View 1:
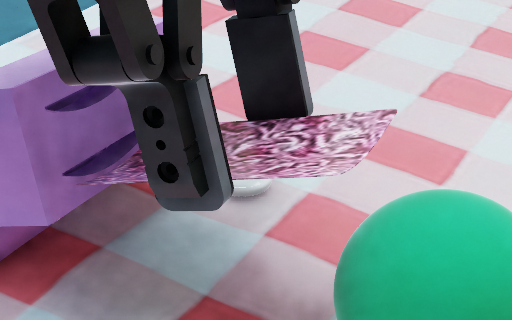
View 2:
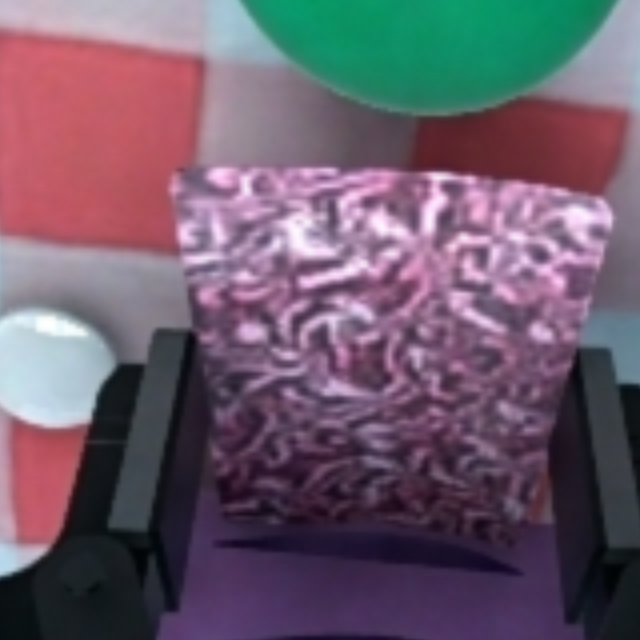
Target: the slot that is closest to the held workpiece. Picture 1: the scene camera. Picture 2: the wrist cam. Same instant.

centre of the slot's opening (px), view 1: (117, 150)
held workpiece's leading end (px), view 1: (122, 158)
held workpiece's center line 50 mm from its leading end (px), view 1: (258, 150)
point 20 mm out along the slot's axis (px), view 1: (169, 147)
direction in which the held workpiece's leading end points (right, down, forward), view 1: [-0.89, 0.05, 0.46]
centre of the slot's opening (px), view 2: (368, 545)
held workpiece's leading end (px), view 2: (371, 530)
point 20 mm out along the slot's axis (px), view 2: (373, 488)
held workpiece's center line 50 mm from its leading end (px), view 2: (381, 362)
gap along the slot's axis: 1.4 mm
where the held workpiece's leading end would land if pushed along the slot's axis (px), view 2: (371, 533)
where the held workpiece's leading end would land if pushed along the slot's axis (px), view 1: (119, 158)

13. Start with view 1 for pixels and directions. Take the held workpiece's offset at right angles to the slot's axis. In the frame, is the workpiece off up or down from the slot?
down

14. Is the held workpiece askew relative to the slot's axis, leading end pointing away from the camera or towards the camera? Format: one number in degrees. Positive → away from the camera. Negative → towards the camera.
-1

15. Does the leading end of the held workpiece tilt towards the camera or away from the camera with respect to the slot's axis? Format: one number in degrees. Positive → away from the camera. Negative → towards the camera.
-1
